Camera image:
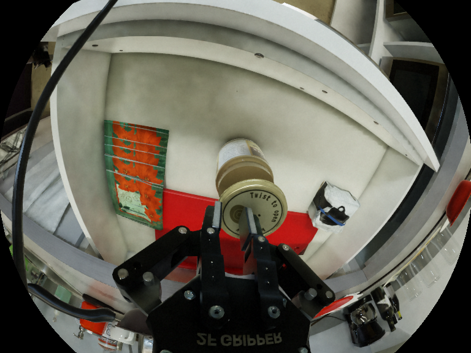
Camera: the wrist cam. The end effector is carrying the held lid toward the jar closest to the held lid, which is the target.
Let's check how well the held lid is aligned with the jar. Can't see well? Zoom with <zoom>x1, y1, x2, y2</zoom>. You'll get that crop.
<zoom>190, 150, 300, 260</zoom>
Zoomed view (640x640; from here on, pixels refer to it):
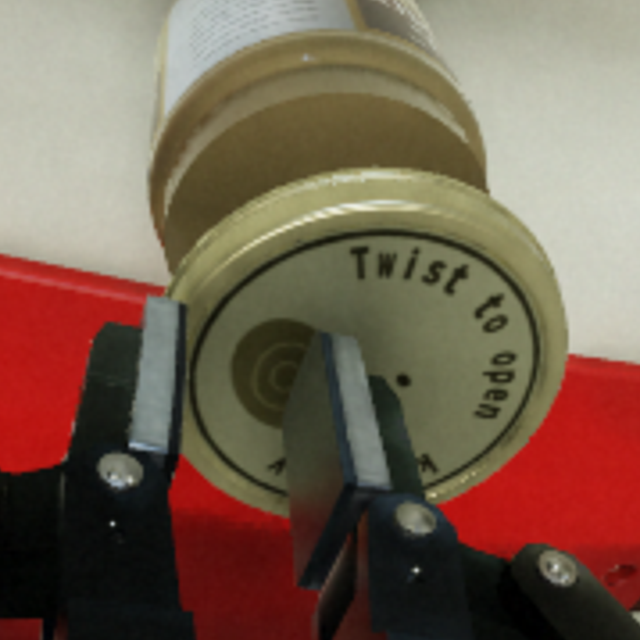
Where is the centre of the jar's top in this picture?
[330, 240]
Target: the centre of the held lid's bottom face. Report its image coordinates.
[361, 352]
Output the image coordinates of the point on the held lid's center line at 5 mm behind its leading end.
[365, 370]
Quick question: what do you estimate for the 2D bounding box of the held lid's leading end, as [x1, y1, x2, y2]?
[151, 166, 560, 496]
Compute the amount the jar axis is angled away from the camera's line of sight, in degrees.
37°
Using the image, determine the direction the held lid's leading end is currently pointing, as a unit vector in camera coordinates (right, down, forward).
[-0.05, -0.43, 0.90]
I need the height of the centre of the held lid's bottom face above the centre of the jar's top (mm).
30 mm
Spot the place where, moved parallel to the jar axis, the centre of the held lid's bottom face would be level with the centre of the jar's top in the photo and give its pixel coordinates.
[338, 250]
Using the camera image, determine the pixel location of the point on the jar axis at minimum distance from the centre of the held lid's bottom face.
[352, 342]
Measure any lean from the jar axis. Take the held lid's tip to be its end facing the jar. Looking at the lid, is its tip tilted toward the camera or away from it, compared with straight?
away
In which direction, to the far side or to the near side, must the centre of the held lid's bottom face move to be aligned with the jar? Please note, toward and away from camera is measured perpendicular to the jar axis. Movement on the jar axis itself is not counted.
near side
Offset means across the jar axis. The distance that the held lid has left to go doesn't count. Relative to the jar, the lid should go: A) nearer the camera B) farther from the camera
A
